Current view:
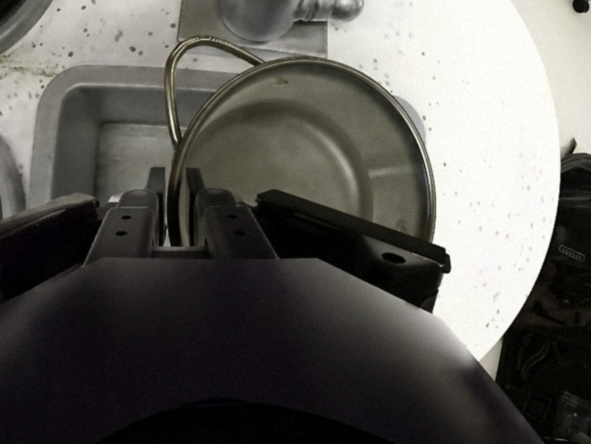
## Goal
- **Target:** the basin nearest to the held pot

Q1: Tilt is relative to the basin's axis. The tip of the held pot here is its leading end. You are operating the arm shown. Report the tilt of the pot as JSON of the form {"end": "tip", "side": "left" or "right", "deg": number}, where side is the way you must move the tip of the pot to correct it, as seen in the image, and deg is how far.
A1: {"end": "tip", "side": "right", "deg": 10}

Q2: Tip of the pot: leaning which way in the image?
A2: Left

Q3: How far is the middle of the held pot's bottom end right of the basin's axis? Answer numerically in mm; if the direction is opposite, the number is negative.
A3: 18.0

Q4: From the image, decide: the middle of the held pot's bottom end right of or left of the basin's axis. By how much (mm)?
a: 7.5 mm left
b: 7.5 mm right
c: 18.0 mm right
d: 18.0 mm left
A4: c

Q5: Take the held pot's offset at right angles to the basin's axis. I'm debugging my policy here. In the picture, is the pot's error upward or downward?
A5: Upward
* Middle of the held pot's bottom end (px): (272, 208)
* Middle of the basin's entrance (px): (237, 227)
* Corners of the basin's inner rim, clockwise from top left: (62, 84), (410, 116), (394, 349), (51, 344)
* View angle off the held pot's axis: 22°
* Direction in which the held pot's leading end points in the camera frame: [-0.32, 0.01, 0.95]
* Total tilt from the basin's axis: 10°
